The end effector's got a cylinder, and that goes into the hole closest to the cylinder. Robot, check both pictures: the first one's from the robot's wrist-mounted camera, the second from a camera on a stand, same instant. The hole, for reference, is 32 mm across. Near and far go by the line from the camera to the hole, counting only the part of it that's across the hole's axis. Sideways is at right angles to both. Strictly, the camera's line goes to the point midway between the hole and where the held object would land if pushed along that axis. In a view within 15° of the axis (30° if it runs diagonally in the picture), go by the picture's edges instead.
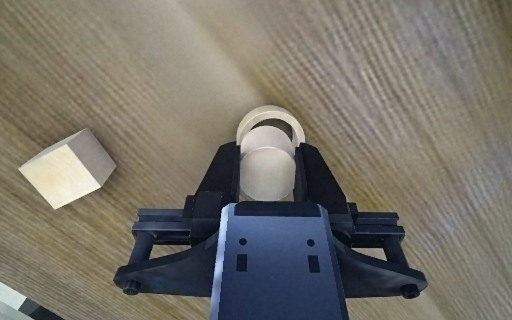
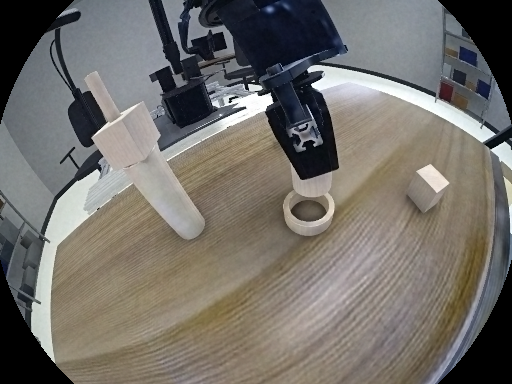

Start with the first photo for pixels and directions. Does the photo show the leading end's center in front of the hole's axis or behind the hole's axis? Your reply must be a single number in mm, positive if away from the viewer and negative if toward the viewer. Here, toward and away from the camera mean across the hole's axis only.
-4.6

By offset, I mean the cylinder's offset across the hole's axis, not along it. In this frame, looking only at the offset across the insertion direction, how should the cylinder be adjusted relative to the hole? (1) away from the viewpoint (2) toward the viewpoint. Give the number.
1

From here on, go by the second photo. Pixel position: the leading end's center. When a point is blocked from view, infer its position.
(312, 184)

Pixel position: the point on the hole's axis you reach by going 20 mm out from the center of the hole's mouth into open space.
(309, 186)

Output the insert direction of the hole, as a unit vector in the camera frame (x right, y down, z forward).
[0.20, 0.67, 0.72]

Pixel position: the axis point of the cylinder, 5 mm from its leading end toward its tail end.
(311, 179)

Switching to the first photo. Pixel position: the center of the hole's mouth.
(271, 144)

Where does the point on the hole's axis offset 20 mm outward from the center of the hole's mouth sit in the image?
(277, 156)

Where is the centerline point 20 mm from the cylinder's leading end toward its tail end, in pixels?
(266, 165)

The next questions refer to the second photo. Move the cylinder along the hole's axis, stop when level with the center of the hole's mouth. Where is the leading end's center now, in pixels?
(311, 198)

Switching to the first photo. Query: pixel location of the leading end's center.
(266, 150)

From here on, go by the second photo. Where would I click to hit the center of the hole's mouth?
(309, 204)

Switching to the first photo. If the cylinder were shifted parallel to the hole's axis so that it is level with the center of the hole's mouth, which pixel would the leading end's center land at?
(262, 140)

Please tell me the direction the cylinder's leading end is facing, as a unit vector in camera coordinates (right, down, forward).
[0.01, -0.41, 0.91]

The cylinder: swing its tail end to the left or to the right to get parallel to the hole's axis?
right

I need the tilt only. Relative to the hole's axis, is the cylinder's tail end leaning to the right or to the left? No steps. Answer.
left
